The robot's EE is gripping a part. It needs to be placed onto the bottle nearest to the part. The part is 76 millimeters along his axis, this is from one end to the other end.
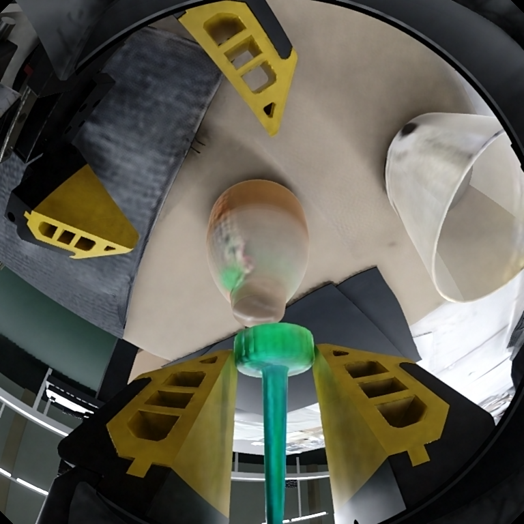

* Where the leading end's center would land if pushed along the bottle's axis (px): (272, 309)
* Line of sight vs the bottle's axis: 50 deg
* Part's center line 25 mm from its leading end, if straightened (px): (275, 396)
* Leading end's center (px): (273, 339)
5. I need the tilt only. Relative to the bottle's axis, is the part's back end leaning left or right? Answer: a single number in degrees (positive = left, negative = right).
-1
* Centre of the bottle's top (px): (258, 312)
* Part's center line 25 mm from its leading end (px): (276, 399)
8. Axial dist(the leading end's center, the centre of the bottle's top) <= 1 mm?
No
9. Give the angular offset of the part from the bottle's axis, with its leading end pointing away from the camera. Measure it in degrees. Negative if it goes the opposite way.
-10
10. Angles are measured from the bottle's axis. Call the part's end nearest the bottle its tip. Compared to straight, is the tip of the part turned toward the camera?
Yes
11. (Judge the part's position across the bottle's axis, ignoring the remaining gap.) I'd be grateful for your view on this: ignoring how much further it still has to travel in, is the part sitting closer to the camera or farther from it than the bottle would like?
closer
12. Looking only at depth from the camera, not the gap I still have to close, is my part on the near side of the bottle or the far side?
It's on the near side.
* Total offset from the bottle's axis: 6.7 mm
